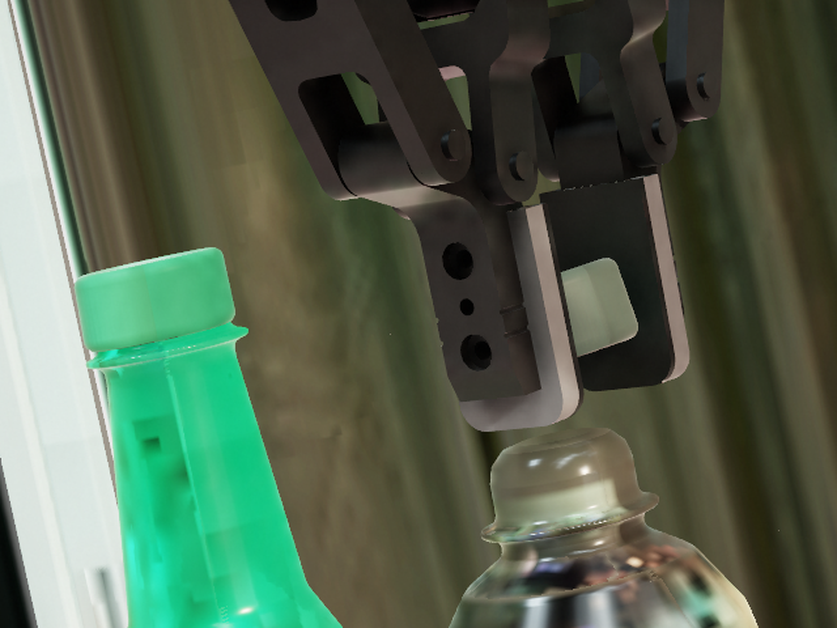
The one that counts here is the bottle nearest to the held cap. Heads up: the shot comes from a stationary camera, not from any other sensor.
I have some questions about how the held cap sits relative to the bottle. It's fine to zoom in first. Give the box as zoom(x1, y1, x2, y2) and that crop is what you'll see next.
zoom(360, 240, 670, 550)
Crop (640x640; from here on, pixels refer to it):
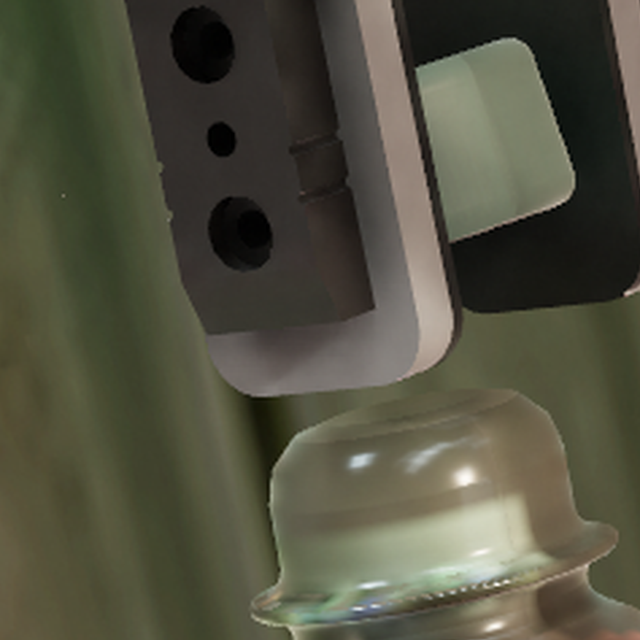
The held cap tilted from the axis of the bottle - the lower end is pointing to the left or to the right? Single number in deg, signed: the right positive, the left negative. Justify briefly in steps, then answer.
Lower end at [419, 253]
10 mm back along its center line: [381, 144]
If it were straight, that would be at [396, 140]
The difference has a component of 14.7 px to the left
At about 11.56 px/mm, that's 14.7 / 11.56 = 1.3 mm
Its top leans asin(1.3 / 10) = 7° that way, so its lower end points to the right
Answer: 7
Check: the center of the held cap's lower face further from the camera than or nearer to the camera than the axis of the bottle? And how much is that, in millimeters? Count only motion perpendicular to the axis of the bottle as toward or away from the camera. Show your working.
Lower end at [419, 253], bottle at [403, 407]
Gap along the axis ≈ 12.8 mm
Pushed straight on, it lands at [449, 396]
Its miss has a component of 0.9 px further from the camera
Scale that way ≈ 1.34 px/mm
Offset = 0.9 / 1.34 = 0.7 mm
Answer: further, 0.7 mm
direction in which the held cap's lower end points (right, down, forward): [0.33, 0.94, -0.02]
